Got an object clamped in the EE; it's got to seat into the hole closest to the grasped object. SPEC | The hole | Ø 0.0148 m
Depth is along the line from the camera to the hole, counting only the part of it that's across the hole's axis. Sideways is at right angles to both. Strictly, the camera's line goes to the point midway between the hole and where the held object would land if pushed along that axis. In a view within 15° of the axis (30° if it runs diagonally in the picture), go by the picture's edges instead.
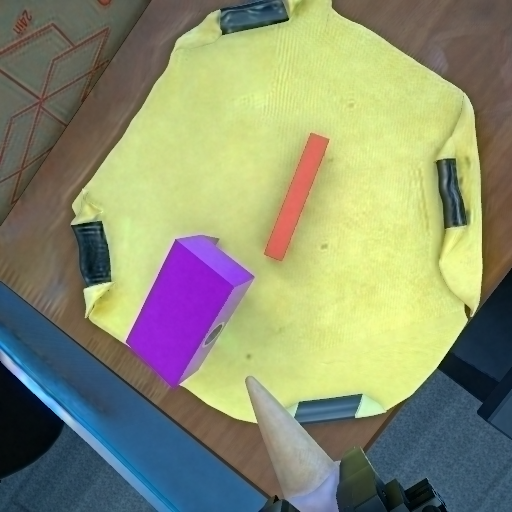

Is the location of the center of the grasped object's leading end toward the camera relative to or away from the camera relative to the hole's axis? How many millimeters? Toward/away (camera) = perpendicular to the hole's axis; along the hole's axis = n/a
Unclear from this view: probably between 16.0 mm toward and 6.0 mm toward. A closer look or another angle would help.

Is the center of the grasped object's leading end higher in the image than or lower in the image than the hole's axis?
lower

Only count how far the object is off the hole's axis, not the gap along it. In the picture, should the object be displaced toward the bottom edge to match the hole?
No

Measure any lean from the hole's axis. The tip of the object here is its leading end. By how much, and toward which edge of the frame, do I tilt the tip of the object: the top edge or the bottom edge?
18° toward the bottom edge

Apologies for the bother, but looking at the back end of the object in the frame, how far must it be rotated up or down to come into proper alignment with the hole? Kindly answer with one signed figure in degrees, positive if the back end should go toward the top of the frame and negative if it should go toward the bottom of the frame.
+18°
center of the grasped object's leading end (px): (247, 376)
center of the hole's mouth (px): (213, 334)
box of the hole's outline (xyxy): [204, 324, 222, 345]
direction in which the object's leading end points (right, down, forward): [-0.52, -0.78, 0.35]
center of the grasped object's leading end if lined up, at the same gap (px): (254, 370)
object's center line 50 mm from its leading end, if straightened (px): (326, 446)
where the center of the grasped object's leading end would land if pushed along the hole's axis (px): (205, 338)
